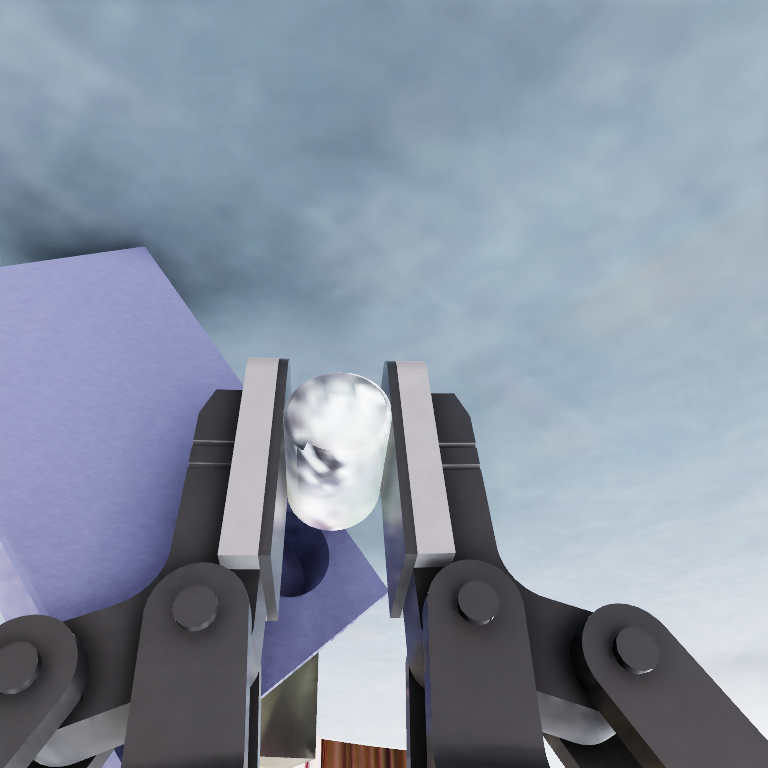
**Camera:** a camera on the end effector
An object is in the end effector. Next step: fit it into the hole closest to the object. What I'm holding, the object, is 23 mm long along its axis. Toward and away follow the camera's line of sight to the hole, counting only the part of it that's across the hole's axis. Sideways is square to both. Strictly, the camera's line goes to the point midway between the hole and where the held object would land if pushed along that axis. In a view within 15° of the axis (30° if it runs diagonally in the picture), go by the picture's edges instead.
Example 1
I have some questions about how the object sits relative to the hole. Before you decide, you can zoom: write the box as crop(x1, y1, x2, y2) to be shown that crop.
crop(90, 370, 410, 690)
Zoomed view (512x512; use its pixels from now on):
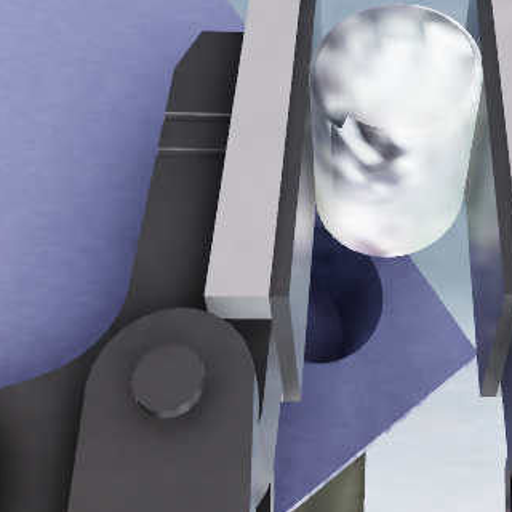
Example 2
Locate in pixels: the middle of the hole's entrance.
[316, 291]
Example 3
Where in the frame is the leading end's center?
[390, 191]
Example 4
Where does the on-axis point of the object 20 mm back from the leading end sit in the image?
[397, 84]
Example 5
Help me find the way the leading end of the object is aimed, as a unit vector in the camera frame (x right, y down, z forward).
[-0.10, 0.65, 0.75]
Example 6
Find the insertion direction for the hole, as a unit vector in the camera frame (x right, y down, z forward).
[-0.47, 0.57, 0.67]
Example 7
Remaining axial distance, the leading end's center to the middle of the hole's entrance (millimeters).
22.1 mm
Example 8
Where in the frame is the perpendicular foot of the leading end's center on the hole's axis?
[389, 213]
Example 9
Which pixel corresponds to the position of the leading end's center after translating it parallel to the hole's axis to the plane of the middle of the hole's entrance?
[318, 270]
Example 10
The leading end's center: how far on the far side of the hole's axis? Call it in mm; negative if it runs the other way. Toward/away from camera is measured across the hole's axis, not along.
2.3
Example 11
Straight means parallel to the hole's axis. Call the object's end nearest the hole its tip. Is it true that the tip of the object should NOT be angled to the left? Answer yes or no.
no
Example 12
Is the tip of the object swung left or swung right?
It's swung right.
